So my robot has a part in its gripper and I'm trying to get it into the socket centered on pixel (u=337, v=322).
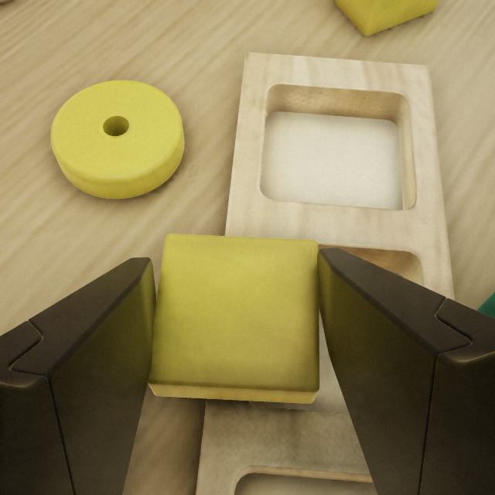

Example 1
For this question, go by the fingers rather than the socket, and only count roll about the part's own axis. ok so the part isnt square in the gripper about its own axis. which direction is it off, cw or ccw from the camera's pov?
cw
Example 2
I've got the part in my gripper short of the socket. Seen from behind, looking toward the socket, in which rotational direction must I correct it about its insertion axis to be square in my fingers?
Counter-clockwise
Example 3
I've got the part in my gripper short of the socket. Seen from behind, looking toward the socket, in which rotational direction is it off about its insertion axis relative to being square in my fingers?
Clockwise
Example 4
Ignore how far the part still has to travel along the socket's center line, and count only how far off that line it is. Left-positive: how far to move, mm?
-20.7 mm
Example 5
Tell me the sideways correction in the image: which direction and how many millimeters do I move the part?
Right, 20.7 mm
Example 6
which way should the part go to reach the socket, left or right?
right
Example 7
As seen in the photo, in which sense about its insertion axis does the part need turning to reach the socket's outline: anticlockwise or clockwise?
clockwise
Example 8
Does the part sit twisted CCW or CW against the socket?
It sits twisted 2° CCW.
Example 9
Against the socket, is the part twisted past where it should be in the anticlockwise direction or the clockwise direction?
anticlockwise
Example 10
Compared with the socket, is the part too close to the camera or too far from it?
Too close
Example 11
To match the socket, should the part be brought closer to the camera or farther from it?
Farther
